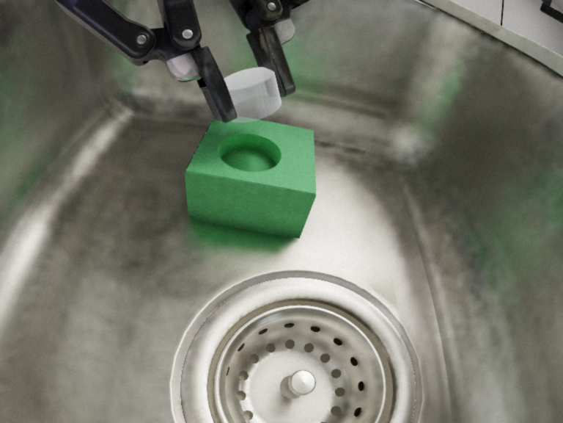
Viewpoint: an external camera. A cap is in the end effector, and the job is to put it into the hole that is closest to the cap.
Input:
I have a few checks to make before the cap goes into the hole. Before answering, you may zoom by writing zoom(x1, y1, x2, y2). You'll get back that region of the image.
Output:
zoom(180, 60, 330, 210)
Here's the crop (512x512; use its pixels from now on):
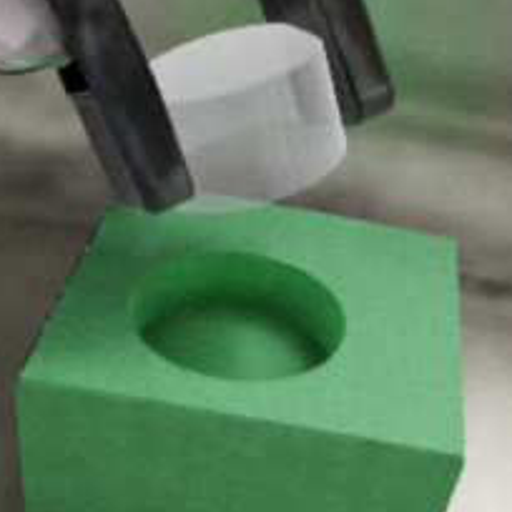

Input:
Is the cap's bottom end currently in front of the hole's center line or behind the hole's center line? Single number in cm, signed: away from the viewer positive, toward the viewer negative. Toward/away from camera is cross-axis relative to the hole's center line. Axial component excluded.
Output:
1.3

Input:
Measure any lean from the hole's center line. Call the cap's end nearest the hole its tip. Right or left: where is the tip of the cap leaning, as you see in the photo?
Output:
right
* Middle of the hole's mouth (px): (237, 310)
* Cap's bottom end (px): (251, 163)
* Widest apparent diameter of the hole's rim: 219 px
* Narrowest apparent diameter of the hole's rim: 128 px
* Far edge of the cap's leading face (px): (257, 124)
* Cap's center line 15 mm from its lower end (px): (225, 76)
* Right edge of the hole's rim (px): (346, 324)
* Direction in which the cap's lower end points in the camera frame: [0.20, 0.65, 0.73]
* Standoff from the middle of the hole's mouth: 1.9 cm
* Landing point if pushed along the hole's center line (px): (237, 262)
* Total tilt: 22°
